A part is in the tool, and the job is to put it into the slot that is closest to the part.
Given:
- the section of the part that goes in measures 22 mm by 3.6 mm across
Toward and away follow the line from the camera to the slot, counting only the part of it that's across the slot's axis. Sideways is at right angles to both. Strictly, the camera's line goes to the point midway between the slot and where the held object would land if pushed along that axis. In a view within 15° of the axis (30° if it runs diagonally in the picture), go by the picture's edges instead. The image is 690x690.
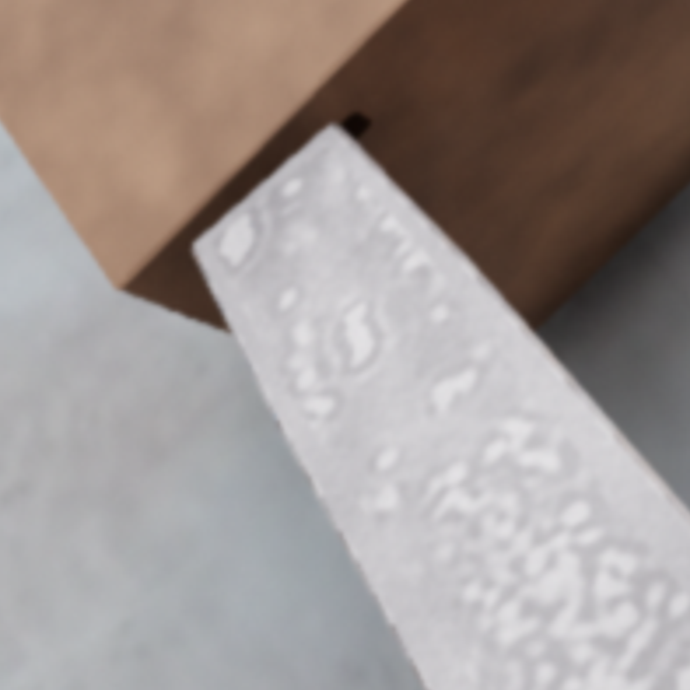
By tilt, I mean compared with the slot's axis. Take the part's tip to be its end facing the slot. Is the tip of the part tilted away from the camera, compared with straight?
Yes
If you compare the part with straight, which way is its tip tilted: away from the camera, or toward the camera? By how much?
Away from the camera, 21 degrees
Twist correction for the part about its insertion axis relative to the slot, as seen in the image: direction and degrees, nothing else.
counterclockwise 9°
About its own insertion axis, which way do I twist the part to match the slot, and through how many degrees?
Counterclockwise, through 9 degrees.
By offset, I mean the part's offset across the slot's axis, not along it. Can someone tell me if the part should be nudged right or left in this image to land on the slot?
It should be nudged right.
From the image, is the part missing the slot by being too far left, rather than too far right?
Yes
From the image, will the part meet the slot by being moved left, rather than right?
No
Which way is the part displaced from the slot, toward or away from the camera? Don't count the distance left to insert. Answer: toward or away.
toward
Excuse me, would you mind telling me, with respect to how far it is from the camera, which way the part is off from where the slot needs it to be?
Too near the camera
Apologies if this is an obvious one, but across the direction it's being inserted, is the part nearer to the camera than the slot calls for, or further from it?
nearer
